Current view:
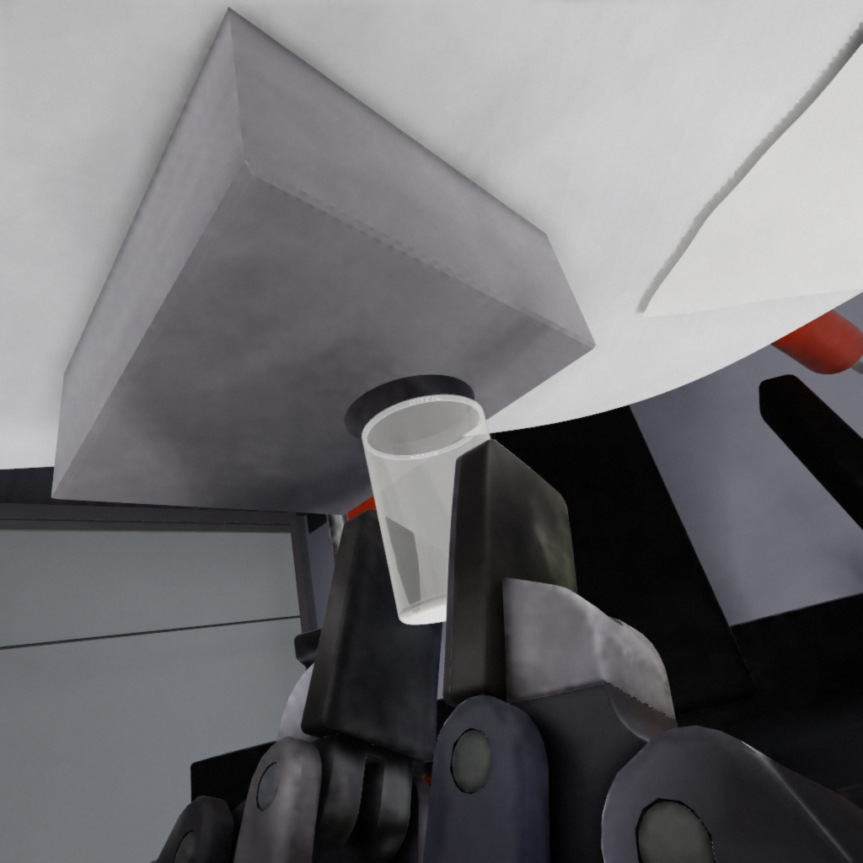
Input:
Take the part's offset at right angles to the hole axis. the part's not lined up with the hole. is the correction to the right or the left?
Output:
to the left
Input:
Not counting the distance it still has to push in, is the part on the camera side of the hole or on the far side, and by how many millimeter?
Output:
On the far side, 3.4 mm.
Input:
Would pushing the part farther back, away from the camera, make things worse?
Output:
Yes
